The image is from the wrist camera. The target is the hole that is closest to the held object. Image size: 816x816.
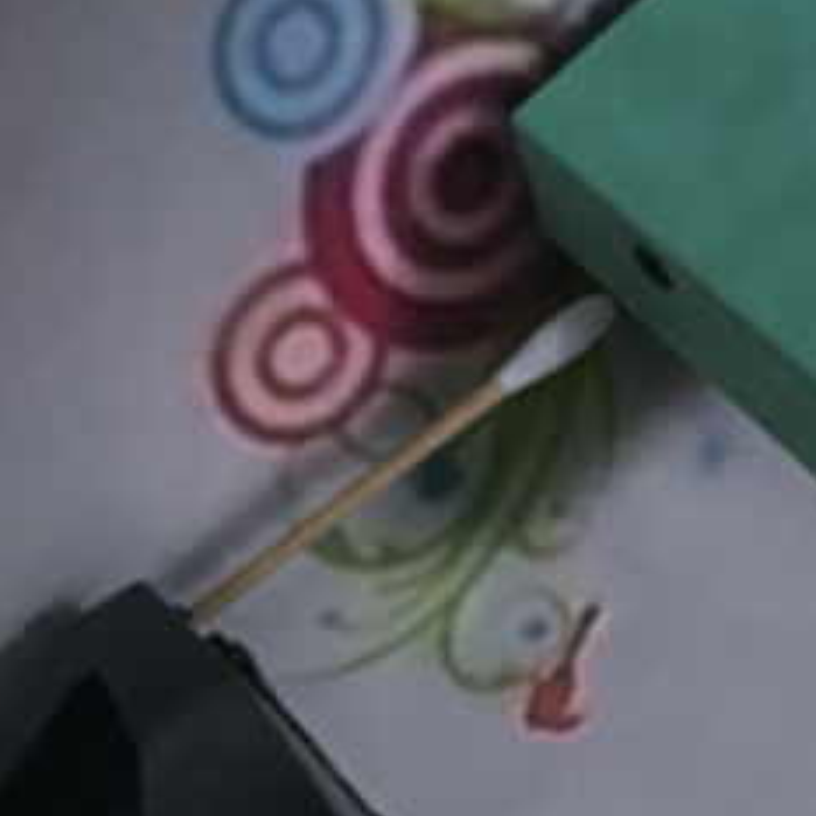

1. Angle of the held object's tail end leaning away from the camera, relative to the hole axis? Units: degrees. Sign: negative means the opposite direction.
4
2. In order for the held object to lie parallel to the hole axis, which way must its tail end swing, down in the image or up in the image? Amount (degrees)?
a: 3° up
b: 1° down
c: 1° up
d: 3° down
d
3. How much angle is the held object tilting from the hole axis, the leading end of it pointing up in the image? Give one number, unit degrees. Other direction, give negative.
-3
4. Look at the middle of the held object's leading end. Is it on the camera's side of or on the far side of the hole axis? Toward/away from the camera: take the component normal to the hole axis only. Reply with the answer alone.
Far side
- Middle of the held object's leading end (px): [612, 300]
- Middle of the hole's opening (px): [652, 267]
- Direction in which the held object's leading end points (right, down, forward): [0.78, -0.58, -0.24]
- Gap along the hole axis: 2.8 mm
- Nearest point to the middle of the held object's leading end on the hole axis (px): [625, 290]
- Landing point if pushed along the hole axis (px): [637, 279]
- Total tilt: 5°
